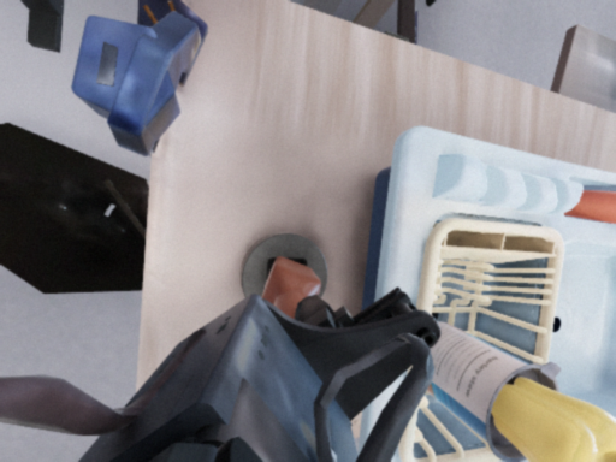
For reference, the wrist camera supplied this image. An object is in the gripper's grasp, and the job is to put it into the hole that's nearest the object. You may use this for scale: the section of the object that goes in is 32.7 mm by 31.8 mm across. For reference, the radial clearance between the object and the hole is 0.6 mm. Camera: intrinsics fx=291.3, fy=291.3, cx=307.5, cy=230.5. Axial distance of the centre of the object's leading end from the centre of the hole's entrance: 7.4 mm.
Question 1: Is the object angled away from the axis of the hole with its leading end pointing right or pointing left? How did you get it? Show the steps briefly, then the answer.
Leading end at (288, 279)
50 mm back along its center line: (289, 301)
If it were straight, that would be at (308, 297)
The difference has a component of 17.5 px left
At about 1.51 px/mm, that's 17.5 / 1.51 = 11.6 mm
Its tail end leans asin(11.6 / 50) = 13° that way, so its leading end points right
So: right

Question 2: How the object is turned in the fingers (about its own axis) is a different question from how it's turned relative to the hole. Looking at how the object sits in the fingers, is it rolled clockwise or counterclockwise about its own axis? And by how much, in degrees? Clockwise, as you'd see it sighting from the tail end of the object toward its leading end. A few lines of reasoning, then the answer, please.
Across its leading end, its midline runs from (269, 272) to (307, 287)
Square in the fingers, that would run from (277, 263) to (300, 295)
So it's rolled about 33° counterclockwise
So: 33° counterclockwise

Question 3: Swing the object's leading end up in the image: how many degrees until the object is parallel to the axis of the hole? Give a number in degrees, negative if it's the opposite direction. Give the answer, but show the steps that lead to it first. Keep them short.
Leading end at (288, 279)
50 mm back along its center line: (289, 301)
If it were straight, that would be at (308, 297)
The difference has a component of 3.2 px down in the image
At about 1.54 px/mm, that's 3.2 / 1.54 = 2.1 mm
Its tail end leans asin(2.1 / 50) = 2° that way, so its leading end points up in the image
So: -2

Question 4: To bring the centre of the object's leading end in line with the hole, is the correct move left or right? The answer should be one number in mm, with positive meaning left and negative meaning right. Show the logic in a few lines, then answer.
Leading end at (288, 279), hole at (286, 277)
Gap along the axis ≈ 7.4 mm
Pushed straight in, it lands at (286, 277)
Its miss has a component of 0.2 px left
Scale that way ≈ 1.18 px/mm
Offset = 0.2 / 1.18 = 0.2 mm
So: -0.2

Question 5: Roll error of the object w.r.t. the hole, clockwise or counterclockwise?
clockwise

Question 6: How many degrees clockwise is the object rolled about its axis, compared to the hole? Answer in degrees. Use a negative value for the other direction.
18

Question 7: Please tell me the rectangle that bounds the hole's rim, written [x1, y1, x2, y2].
[265, 257, 307, 297]

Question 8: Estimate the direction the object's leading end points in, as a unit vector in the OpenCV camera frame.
[-0.08, -0.11, 0.99]

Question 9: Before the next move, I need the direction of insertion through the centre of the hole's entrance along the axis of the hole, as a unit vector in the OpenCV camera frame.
[-0.31, -0.06, 0.95]
